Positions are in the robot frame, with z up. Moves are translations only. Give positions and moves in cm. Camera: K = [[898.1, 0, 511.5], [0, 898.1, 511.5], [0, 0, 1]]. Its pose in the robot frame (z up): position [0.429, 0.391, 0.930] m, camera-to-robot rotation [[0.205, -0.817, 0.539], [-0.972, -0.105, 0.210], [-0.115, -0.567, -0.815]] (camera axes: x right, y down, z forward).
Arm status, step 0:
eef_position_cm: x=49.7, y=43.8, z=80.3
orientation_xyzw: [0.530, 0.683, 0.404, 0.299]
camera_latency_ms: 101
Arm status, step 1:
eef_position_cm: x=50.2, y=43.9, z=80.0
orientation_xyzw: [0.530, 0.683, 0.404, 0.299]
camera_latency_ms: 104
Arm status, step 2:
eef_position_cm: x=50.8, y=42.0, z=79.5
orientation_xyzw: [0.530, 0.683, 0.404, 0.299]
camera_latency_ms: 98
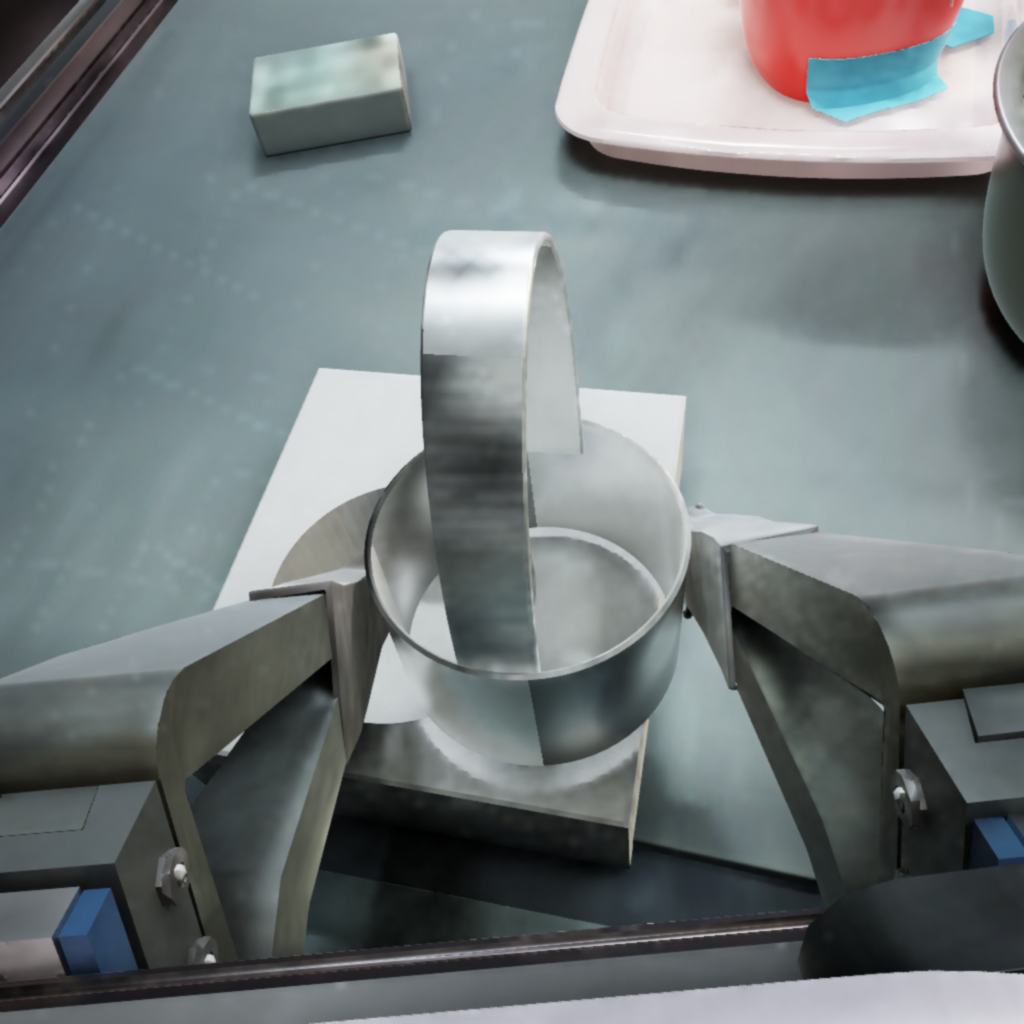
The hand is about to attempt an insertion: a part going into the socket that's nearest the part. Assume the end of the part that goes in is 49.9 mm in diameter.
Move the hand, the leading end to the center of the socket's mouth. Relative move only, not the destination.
x=0.6, y=2.9, z=-0.3
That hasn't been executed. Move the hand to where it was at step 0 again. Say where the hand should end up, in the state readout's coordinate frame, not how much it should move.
x=49.7, y=43.8, z=80.3
